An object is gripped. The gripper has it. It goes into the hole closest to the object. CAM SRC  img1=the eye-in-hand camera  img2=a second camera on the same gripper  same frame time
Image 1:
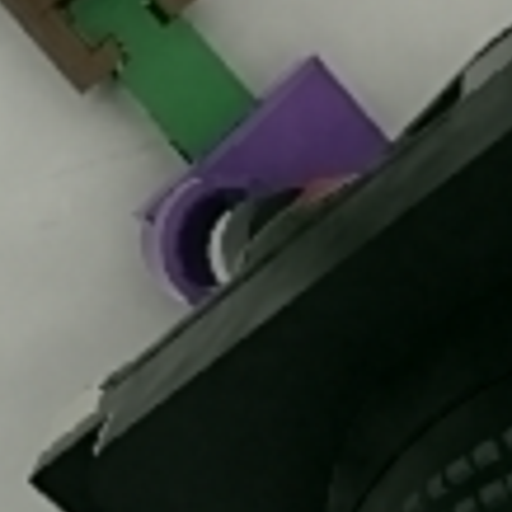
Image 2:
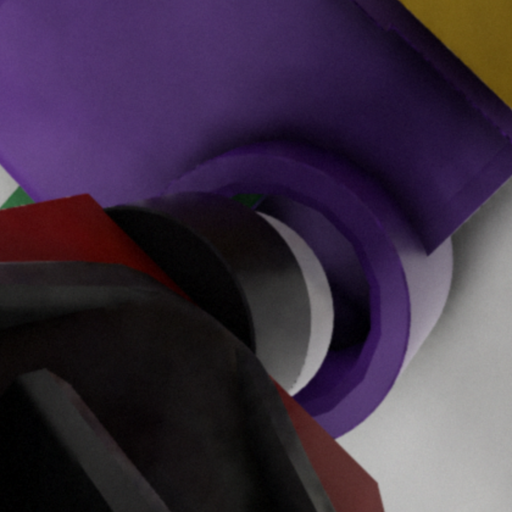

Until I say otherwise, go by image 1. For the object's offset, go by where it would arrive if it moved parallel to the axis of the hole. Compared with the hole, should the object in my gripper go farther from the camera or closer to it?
It should go closer to the camera.
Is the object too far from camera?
Yes
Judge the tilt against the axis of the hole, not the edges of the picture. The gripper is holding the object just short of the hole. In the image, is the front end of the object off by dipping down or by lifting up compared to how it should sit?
down
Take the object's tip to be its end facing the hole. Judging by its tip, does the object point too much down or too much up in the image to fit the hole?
down
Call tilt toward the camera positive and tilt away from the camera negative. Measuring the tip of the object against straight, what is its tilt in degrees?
+4°
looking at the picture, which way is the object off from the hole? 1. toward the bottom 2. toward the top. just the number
1
